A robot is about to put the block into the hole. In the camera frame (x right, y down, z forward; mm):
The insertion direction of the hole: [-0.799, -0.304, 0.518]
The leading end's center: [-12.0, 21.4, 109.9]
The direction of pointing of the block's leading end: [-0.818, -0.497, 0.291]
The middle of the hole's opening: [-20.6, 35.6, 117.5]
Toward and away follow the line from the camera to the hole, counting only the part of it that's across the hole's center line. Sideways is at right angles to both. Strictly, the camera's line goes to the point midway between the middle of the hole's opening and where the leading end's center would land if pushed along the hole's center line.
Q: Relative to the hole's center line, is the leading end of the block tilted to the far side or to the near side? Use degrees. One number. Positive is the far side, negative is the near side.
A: -16
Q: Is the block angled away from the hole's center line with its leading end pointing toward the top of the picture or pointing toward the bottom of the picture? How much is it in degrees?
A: up, 5°
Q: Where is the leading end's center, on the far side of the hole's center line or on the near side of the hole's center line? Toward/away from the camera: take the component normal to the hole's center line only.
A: near side
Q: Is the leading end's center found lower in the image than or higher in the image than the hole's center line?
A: higher
